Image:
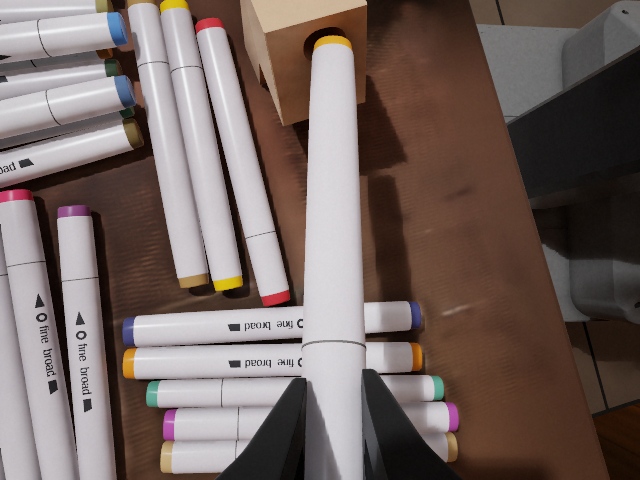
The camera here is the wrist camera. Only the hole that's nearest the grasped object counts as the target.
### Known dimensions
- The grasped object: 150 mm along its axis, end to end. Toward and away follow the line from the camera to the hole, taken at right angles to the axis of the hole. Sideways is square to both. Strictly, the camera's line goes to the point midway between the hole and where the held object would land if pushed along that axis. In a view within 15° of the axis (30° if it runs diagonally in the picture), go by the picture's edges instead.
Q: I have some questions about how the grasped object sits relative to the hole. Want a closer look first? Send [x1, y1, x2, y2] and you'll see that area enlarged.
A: [290, 0, 470, 180]
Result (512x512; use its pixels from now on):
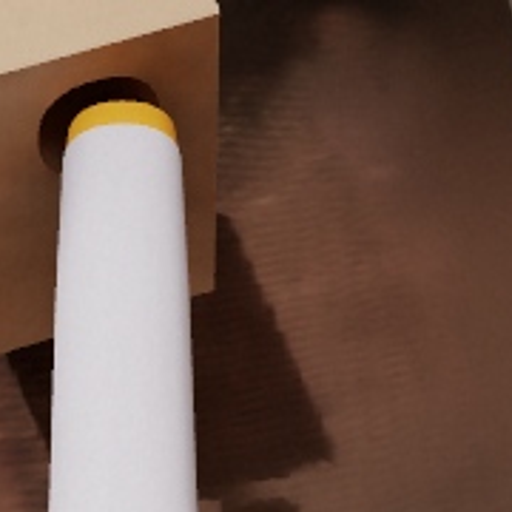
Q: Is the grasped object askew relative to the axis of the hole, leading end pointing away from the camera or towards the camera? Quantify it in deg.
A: 8° away
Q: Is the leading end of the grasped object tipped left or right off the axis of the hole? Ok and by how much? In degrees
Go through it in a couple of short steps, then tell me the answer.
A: Leading end at (122, 138)
50 mm back along its center line: (122, 435)
If it were straight, that would be at (262, 420)
The difference has a component of 130.4 px left
At about 8.92 px/mm, that's 130.4 / 8.92 = 14.6 mm
Its rear end leans asin(14.6 / 50) = 17° that way, so its leading end points right
Answer: 17° right
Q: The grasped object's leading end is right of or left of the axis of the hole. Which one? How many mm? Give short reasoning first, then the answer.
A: Leading end at (122, 138), hole at (99, 128)
Gap along the axis ≈ 2.8 mm
Pushed straight in, it lands at (115, 124)
Its miss has a component of 16.1 px right
Scale that way ≈ 7.73 px/mm
Offset = 16.1 / 7.73 = 2.1 mm
Answer: 2.1 mm right
